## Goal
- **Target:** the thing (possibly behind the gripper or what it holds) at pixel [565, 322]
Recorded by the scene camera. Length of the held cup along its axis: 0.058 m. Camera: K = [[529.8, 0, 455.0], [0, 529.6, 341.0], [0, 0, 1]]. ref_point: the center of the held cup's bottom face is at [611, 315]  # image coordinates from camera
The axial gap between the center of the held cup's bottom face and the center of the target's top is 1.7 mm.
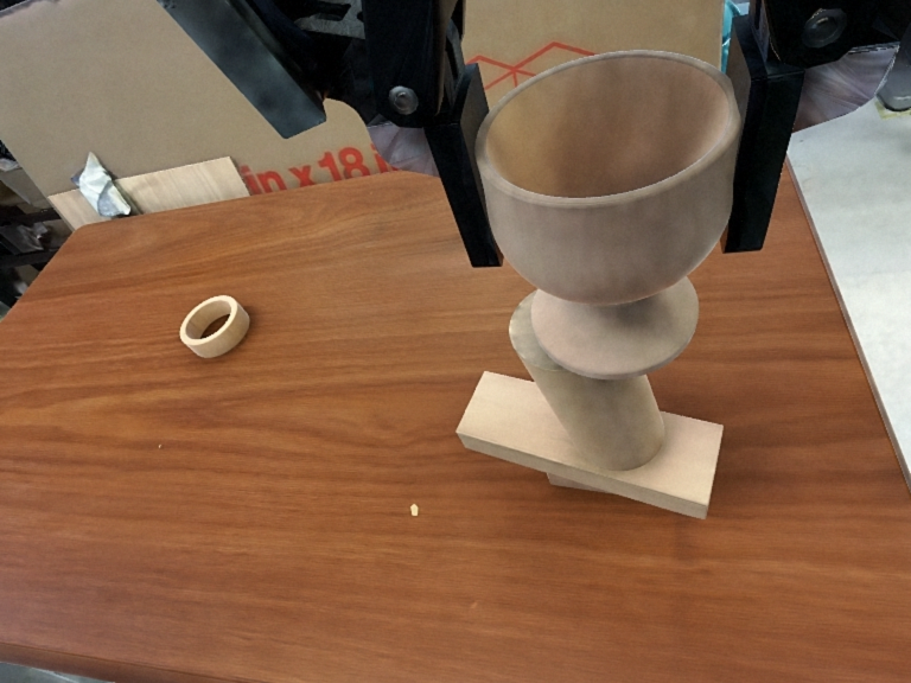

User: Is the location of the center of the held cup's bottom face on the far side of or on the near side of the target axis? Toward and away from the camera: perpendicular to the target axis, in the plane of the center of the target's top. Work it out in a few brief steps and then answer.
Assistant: Lower end at [611, 315], target at [565, 322]
Gap along the axis ≈ 1.7 mm
Pushed straight on, it lands at [611, 319]
Its miss has a component of 3.6 px to the near side
Scale that way ≈ 2.88 px/mm
Offset = 3.6 / 2.88 = 1.2 mm
Answer: near side
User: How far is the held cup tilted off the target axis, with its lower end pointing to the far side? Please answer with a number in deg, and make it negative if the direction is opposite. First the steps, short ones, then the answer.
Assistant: If it were straight, the held cup would be seen about 39° from end-on
It's seen about 38° from end-on
Its upper end leans 39 - 38 = 1° to the near side, so its lower end points to the far side
Answer: +1
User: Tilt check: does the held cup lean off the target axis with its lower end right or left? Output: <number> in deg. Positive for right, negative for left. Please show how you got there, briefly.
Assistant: Lower end at [611, 315]
50 mm back along its center line: [601, 154]
If it were straight, that would be at [596, 151]
The difference has a component of 4.6 px right
At about 5.48 px/mm, that's 4.6 / 5.48 = 0.8 mm
Its upper end leans asin(0.8 / 50) = 1° that way, so its lower end points left
Answer: -1
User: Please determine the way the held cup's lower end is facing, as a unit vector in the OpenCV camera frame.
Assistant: [0.26, 0.58, 0.77]
